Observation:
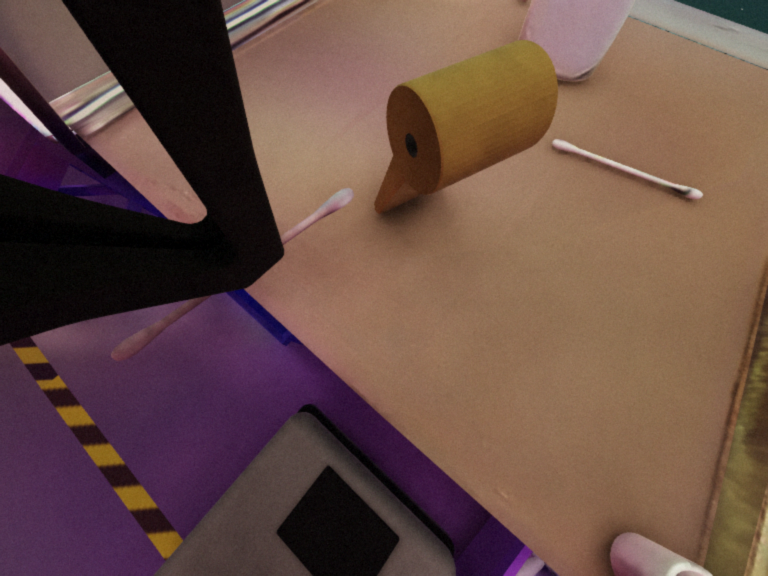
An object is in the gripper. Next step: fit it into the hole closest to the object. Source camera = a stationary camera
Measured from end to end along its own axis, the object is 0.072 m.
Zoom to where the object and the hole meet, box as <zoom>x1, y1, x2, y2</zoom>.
<zoom>240, 90, 450, 300</zoom>
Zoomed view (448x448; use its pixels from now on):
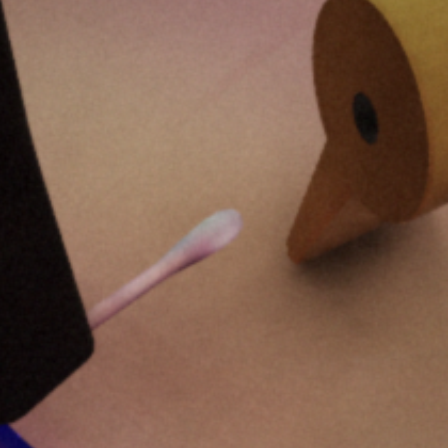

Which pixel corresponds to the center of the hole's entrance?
(365, 118)

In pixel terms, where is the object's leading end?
(241, 214)

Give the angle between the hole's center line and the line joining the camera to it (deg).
63°

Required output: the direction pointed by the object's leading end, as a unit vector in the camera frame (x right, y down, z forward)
[0.77, -0.61, 0.16]

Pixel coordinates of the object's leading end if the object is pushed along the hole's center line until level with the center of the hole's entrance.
(354, 165)

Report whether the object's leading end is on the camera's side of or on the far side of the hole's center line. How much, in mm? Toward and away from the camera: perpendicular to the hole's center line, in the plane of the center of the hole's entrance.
far side, 7.3 mm

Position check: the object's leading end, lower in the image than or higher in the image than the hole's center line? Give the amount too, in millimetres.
lower, 4.6 mm

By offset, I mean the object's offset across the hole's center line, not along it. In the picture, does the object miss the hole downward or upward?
It misses downward in the picture.

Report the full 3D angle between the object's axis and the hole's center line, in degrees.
11°
